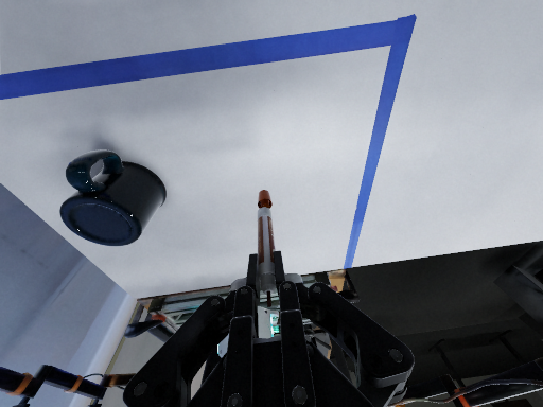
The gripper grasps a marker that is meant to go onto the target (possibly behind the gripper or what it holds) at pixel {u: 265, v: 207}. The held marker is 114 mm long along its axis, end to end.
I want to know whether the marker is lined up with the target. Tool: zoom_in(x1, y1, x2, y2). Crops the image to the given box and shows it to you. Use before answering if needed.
zoom_in(190, 170, 300, 280)
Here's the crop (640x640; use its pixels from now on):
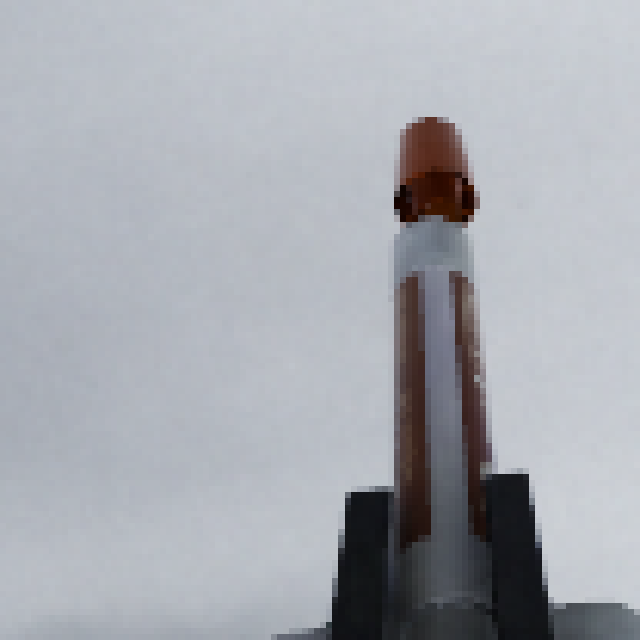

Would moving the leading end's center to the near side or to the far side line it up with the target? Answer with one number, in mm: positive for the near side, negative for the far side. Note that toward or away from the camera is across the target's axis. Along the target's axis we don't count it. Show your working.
Leading end at (432, 250), target at (437, 219)
Gap along the axis ≈ 3.3 mm
Pushed straight on, it lands at (431, 240)
Its miss has a component of 20.5 px to the far side
Scale that way ≈ 3.67 px/mm
Offset = 20.5 / 3.67 = 5.6 mm
So: 5.6

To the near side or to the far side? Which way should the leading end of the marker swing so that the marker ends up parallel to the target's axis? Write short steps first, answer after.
If it were straight, the marker would be seen about 40° from end-on
It's seen about 36° from end-on
Its rear end leans 40 - 36 = 4° to the near side, so its leading end points to the far side
So: Near side

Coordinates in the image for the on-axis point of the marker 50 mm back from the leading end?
(441, 421)

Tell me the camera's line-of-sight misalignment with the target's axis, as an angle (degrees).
39 degrees

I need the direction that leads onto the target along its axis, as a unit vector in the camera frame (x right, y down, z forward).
[-0.09, -0.61, 0.79]

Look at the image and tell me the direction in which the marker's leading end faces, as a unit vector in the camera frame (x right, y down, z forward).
[-0.06, -0.55, 0.83]

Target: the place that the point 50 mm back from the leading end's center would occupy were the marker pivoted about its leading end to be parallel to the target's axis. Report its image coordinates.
(448, 435)
